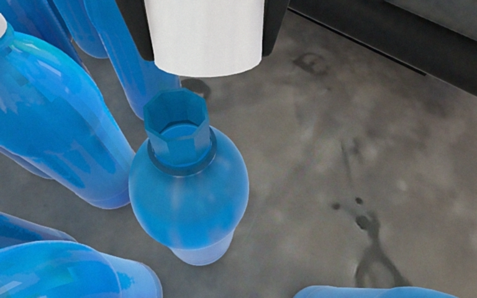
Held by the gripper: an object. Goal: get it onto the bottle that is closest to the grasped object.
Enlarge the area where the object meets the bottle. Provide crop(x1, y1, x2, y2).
crop(90, 0, 330, 240)
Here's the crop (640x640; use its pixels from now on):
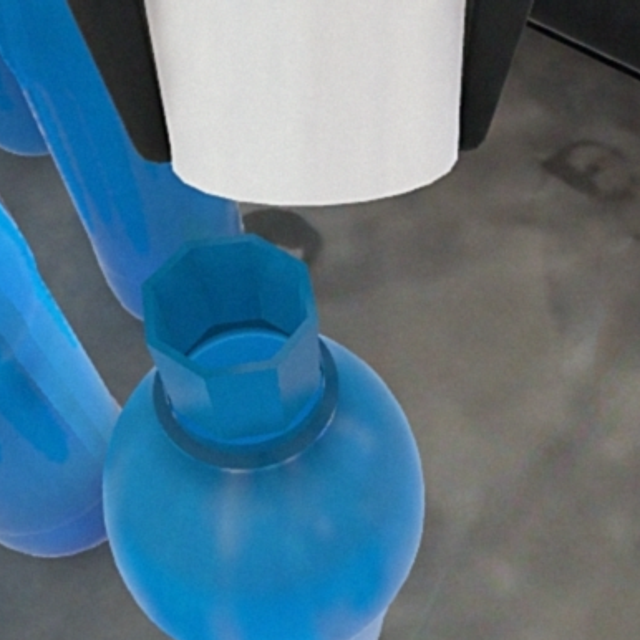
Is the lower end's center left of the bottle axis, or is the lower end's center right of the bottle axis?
Right
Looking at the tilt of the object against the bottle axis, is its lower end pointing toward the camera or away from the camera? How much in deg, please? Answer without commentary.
Toward, 26°
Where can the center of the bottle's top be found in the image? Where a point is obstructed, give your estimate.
(229, 301)
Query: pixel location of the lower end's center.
(316, 152)
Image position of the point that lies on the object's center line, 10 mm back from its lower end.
(310, 52)
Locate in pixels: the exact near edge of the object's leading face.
(333, 204)
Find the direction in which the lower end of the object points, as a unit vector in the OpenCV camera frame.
[0.00, 0.80, 0.60]
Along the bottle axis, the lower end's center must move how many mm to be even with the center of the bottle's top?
27.3 mm
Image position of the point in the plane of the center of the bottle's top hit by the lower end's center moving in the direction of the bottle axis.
(319, 297)
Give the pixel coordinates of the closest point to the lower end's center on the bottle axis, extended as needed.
(198, 155)
